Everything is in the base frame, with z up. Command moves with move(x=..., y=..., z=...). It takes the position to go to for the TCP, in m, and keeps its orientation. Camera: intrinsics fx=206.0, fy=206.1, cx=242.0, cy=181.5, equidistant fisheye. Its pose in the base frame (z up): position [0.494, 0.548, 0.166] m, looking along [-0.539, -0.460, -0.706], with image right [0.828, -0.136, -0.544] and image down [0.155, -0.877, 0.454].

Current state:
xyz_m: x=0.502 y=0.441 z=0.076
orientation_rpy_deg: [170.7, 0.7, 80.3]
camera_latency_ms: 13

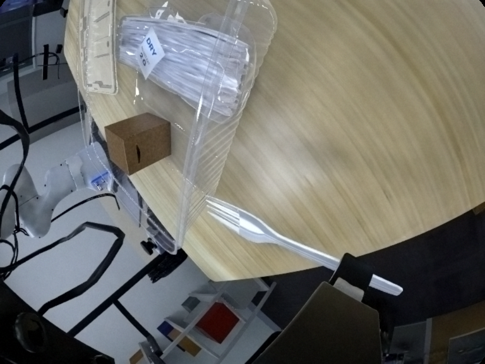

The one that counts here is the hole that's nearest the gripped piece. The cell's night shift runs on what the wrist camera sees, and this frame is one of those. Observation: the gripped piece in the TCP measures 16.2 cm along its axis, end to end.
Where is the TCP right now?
x=0.502 y=0.441 z=0.076
